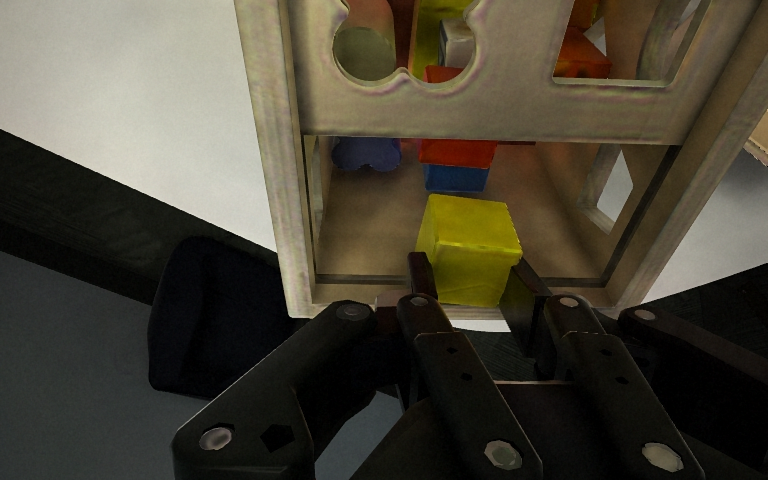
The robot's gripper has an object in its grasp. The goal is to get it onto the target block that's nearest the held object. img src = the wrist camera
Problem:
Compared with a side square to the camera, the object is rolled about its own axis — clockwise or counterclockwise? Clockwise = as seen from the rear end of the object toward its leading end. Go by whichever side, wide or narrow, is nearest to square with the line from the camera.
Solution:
clockwise

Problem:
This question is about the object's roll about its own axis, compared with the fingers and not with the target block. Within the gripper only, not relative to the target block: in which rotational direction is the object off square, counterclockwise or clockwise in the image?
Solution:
Clockwise

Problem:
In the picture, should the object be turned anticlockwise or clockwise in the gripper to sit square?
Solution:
anticlockwise

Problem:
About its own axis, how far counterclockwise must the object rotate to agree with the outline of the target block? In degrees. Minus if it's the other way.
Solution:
6

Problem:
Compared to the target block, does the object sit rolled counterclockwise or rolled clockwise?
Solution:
clockwise

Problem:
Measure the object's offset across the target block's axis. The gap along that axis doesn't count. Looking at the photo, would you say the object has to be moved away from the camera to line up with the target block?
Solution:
Yes
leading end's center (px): [458, 227]
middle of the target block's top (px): [459, 167]
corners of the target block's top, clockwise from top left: [432, 138], [497, 141], [484, 194], [425, 191]
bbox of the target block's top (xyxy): [425, 138, 497, 194]
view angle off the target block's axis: 34°
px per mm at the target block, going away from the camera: 1.8
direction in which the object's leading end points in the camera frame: [0.00, -0.66, 0.75]
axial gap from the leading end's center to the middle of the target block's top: 45 mm
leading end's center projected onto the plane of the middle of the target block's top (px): [446, 165]
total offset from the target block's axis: 6 mm
